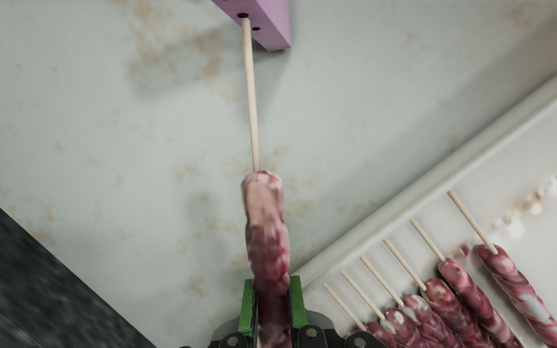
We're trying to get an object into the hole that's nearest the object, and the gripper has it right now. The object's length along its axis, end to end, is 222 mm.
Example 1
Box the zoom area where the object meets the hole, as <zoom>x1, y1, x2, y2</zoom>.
<zoom>190, 0, 290, 100</zoom>
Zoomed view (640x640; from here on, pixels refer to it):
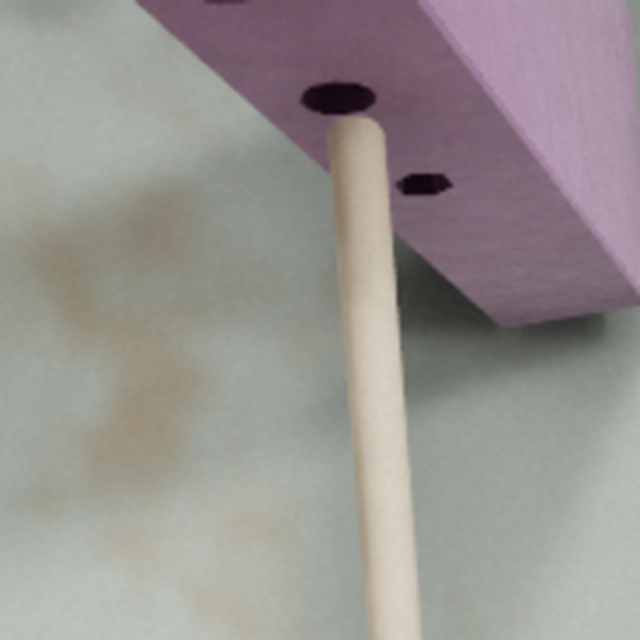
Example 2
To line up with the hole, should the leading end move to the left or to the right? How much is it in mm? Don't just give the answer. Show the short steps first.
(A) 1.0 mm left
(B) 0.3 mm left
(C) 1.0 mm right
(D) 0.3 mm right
Leading end at [354, 125], hole at [338, 98]
Gap along the axis ≈ 2.5 mm
Pushed straight in, it lands at [351, 88]
Its miss has a component of 13.7 px to the right
Scale that way ≈ 13.64 px/mm
Offset = 13.7 / 13.64 = 1.0 mm
Answer: A
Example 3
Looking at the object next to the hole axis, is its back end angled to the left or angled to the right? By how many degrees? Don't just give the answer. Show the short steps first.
Leading end at [354, 125]
20 mm back along its center line: [382, 415]
If it were straight, that would be at [381, 416]
The difference has a component of 1.4 px to the right
At about 13.19 px/mm, that's 1.4 / 13.19 = 0.1 mm
Its back end leans asin(0.1 / 20) = 0° that way
Answer: 0°
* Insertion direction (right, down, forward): [-0.07, -0.98, -0.20]
